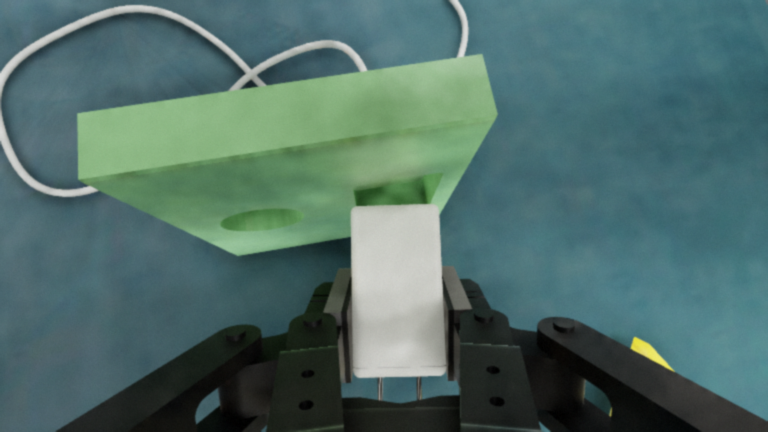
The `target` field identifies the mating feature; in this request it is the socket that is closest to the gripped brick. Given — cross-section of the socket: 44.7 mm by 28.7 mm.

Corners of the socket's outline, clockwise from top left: (352, 186), (444, 171), (427, 208), (358, 219)
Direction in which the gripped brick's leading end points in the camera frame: [-0.03, -0.99, 0.15]
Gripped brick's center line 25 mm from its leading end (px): (396, 287)
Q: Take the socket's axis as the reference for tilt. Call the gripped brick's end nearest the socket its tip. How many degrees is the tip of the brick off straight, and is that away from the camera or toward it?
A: 4°, toward the camera
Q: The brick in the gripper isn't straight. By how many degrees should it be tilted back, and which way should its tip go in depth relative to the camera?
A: 4°, tip away from the camera
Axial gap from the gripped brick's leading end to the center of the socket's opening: 6 mm
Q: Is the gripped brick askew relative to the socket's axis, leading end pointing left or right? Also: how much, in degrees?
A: 9° right
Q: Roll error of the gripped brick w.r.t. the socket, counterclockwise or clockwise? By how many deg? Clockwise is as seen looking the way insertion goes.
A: 3° counterclockwise
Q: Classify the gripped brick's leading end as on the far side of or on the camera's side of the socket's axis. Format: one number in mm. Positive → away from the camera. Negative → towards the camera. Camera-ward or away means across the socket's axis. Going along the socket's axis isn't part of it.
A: -2
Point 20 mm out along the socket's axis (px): (405, 253)
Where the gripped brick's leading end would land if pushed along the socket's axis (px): (391, 198)
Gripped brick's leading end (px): (394, 214)
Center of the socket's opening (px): (395, 199)
